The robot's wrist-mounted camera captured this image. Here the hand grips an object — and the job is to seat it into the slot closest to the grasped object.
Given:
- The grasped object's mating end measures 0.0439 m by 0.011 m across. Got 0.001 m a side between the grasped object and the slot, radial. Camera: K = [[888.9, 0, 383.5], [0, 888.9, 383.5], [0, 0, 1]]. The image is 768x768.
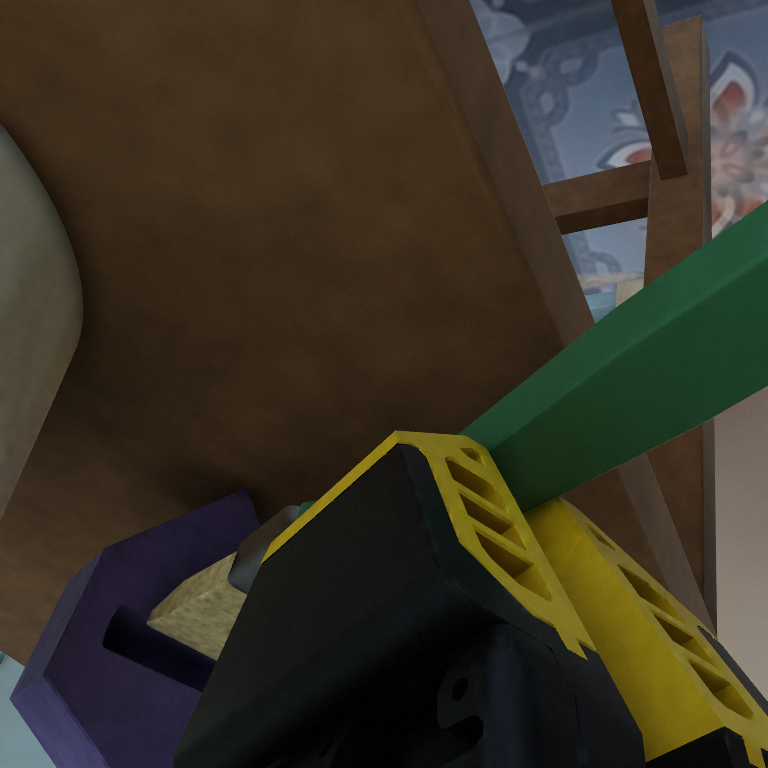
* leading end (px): (215, 651)
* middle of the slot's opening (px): (182, 657)
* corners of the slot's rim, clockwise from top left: (118, 602), (258, 668), (244, 711), (99, 645)
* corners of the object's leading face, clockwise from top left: (151, 608), (282, 675), (276, 692), (144, 625)
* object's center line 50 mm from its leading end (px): (304, 594)
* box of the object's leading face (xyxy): [144, 608, 282, 692]
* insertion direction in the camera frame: [-0.56, 0.43, 0.71]
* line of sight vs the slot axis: 25 degrees
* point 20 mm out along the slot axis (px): (211, 641)
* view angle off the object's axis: 30 degrees
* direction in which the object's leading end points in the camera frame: [-0.57, 0.48, 0.67]
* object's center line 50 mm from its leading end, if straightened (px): (301, 606)
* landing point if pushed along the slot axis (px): (211, 653)
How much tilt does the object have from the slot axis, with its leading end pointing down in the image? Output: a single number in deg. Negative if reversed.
3
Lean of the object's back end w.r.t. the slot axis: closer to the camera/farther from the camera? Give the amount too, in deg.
farther, 3 degrees
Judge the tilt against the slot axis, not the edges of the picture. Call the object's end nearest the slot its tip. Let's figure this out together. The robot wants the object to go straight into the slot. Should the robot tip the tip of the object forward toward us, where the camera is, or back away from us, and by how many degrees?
Back away from us, 3 degrees.
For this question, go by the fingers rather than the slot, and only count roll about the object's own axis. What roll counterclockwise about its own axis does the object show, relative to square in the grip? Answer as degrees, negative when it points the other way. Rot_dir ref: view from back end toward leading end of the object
-2
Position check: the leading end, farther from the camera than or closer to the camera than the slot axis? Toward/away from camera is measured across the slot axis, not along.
farther
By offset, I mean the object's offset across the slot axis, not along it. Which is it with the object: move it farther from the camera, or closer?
Move it closer to the camera, 8.4 mm.
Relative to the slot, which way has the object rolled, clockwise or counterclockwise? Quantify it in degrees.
clockwise, 2 degrees
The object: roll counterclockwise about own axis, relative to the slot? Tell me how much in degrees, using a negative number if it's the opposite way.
-2
